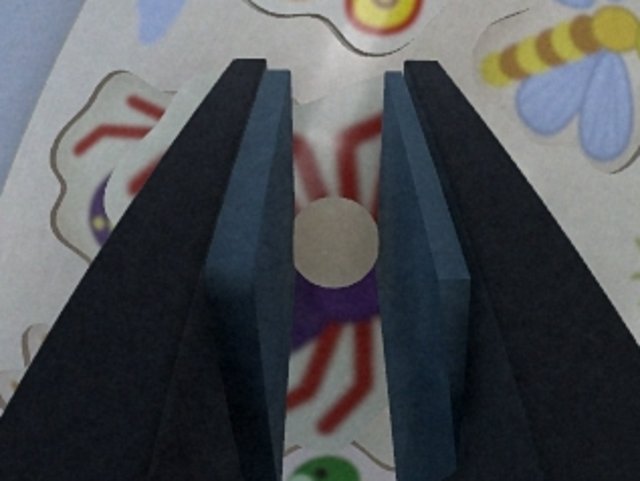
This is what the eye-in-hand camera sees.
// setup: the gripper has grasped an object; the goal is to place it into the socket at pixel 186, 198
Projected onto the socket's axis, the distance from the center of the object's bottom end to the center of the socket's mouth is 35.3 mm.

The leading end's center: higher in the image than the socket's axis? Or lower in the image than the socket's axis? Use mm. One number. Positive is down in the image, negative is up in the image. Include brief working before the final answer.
Leading end at (319, 261), socket at (186, 198)
Gap along the axis ≈ 35.3 mm
Pushed straight in, it lands at (320, 236)
Its miss has a component of 37.8 px down in the image
Scale that way ≈ 4.67 px/mm
Offset = 37.8 / 4.67 = 8.1 mm
Answer: 8.1
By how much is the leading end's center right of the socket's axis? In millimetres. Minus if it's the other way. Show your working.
Leading end at (319, 261), socket at (186, 198)
Gap along the axis ≈ 35.3 mm
Pushed straight in, it lands at (320, 236)
Its miss has a component of 134.2 px right
Scale that way ≈ 4.62 px/mm
Offset = 134.2 / 4.62 = 29.0 mm
Answer: 29.0
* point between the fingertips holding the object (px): (334, 173)
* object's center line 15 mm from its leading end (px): (317, 279)
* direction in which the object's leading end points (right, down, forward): [-0.02, -0.03, 1.00]
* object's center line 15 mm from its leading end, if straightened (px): (318, 278)
